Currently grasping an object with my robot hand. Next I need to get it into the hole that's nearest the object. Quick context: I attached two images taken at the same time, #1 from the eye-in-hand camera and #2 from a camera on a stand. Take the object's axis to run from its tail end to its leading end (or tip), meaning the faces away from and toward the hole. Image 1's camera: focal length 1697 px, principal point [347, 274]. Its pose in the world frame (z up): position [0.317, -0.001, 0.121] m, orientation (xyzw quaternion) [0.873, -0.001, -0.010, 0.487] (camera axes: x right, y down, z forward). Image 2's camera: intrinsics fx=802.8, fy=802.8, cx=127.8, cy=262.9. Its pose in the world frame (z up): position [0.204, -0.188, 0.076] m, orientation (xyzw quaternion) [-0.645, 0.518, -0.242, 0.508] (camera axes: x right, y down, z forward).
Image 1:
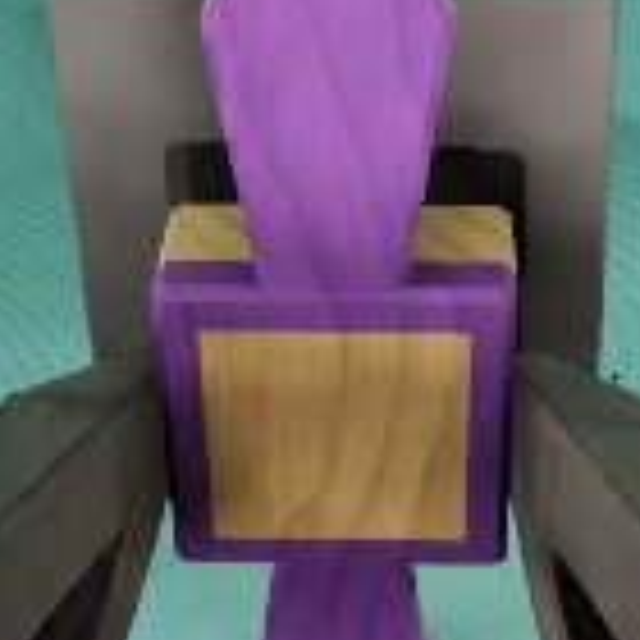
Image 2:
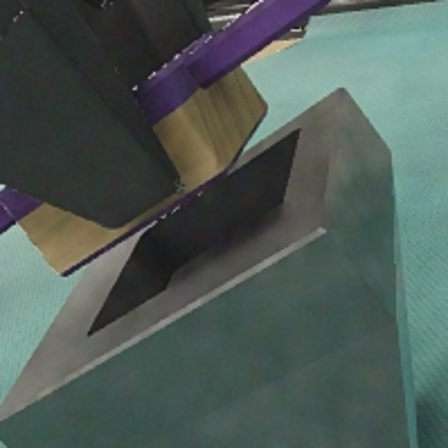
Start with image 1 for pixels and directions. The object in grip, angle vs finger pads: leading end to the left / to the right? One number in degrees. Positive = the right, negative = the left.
-0.2

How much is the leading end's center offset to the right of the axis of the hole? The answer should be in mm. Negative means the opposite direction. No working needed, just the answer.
0.4

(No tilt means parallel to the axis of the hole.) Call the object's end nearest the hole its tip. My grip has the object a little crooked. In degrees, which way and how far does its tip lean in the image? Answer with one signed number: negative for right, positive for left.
4.8°

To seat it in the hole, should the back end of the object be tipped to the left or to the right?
left

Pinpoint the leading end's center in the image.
[343, 339]

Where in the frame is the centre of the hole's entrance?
[347, 301]

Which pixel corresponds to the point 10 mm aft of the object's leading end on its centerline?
[339, 400]

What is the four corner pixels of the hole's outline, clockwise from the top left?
[161, 141], [526, 149], [519, 448], [191, 433]

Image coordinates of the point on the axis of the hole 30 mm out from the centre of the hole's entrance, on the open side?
[306, 485]

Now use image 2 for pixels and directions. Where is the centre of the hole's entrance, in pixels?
[197, 227]

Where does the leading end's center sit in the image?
[170, 192]

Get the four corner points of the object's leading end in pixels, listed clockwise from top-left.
[128, 204], [273, 108], [230, 175], [58, 283]

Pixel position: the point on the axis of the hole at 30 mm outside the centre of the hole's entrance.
[70, 74]

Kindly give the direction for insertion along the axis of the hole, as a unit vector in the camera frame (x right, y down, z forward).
[0.64, 0.74, 0.23]

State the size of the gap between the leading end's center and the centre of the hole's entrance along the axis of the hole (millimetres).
6.9 mm

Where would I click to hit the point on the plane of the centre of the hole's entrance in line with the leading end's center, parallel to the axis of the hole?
[198, 226]

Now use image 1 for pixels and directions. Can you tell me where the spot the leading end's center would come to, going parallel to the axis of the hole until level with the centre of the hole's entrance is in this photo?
[352, 301]
